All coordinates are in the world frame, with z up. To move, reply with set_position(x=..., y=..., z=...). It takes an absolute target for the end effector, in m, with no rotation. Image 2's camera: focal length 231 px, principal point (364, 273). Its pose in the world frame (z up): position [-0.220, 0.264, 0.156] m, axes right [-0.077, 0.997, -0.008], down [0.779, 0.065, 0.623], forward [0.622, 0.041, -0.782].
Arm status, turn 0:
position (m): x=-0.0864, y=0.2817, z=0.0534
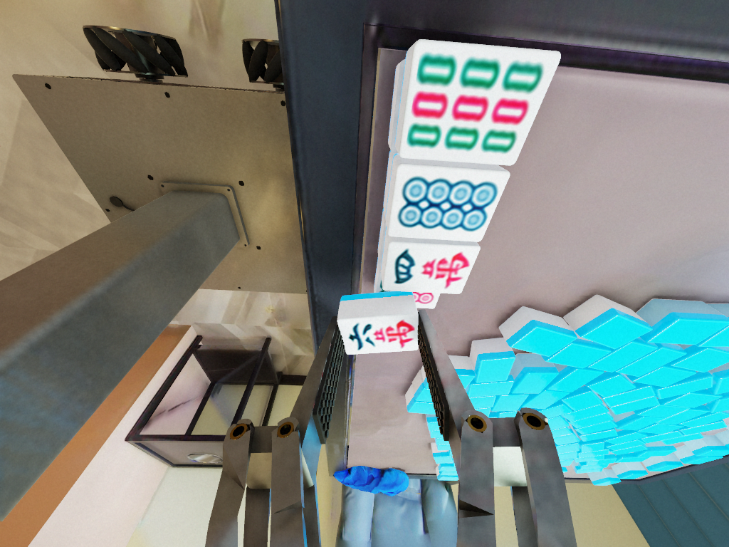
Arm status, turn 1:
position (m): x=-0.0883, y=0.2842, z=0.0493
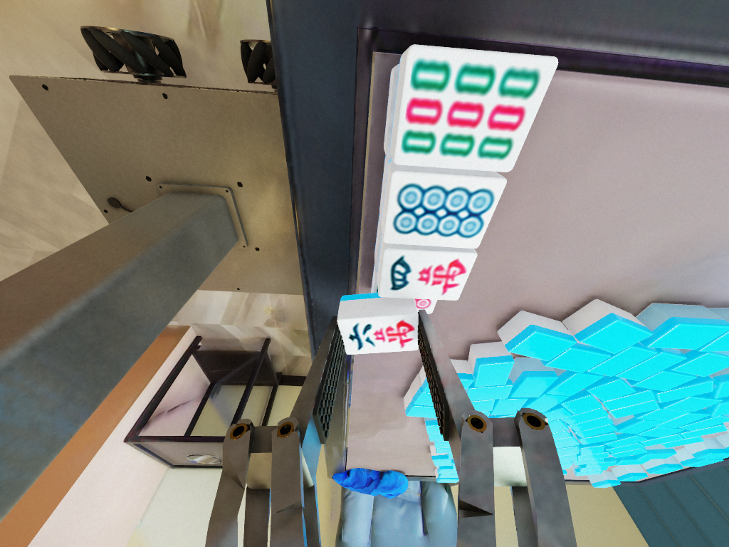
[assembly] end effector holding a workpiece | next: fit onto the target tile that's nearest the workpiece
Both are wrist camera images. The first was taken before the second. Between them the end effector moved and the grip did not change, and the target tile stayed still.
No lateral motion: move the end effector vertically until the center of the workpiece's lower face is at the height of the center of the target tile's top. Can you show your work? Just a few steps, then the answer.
Now at x=-0.0883, y=0.2842, z=0.0493
Move by x=0.0000, y=0.0000, z=-0.0103
x: -0.0883 + 0.0000 = -0.0883
y: 0.2842 + 0.0000 = 0.2842
z: 0.0493 - 0.0103 = 0.0390
Answer: set_position(x=-0.0883, y=0.2842, z=0.0390)
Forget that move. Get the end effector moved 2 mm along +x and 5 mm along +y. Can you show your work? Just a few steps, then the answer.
Now at x=-0.0883, y=0.2842, z=0.0493
Move by x=0.0020, y=0.0050, z=0.0000
x: -0.0883 + 0.0020 = -0.0863
y: 0.2842 + 0.0050 = 0.2892
z: 0.0493 + 0.0000 = 0.0493
Answer: set_position(x=-0.0863, y=0.2892, z=0.0493)
